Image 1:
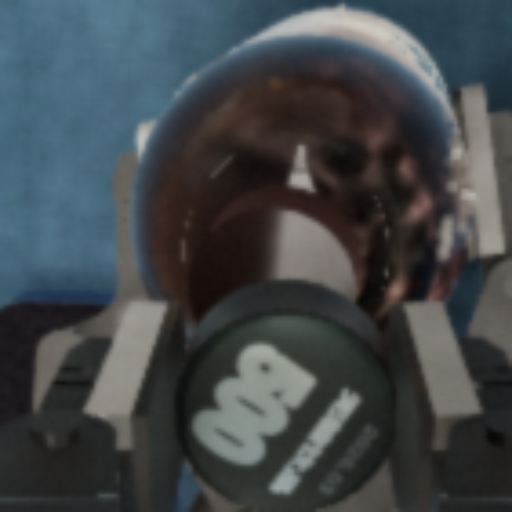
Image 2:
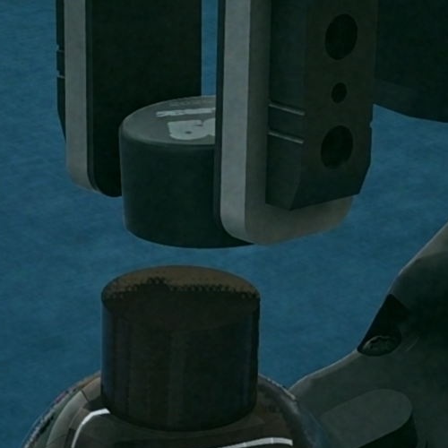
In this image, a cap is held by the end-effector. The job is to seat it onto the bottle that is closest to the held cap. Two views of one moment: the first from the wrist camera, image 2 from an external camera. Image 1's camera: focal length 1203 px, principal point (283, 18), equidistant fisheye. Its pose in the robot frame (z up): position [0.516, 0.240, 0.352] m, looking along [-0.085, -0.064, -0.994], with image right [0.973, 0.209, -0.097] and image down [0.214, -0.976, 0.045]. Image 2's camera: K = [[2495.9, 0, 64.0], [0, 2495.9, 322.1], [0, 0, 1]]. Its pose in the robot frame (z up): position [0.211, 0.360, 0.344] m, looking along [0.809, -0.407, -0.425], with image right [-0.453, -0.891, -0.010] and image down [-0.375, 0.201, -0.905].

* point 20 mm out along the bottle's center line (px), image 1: (254, 332)
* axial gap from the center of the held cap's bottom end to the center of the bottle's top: 9 mm
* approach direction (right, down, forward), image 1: [0.10, -0.04, 0.99]
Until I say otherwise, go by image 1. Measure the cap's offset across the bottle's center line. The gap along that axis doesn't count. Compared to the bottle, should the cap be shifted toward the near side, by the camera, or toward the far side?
Toward the near side, 8 mm.
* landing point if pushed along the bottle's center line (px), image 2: (214, 273)
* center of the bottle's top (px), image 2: (180, 296)
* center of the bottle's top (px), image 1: (271, 290)
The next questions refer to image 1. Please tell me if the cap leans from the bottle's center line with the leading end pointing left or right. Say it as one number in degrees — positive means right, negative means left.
-5
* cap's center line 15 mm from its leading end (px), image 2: (211, 123)
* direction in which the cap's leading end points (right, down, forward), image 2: [0.06, 0.93, 0.36]
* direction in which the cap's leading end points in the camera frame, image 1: [0.01, -0.05, 1.00]
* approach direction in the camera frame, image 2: [0.01, 0.90, 0.43]
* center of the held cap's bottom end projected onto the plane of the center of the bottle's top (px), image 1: (292, 355)
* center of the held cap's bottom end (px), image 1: (286, 376)
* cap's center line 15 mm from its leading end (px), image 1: (285, 417)
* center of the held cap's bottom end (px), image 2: (215, 218)
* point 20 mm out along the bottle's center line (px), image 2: (181, 172)
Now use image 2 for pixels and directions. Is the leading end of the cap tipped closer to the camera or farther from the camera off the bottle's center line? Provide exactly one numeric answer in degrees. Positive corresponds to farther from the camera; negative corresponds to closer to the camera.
-4
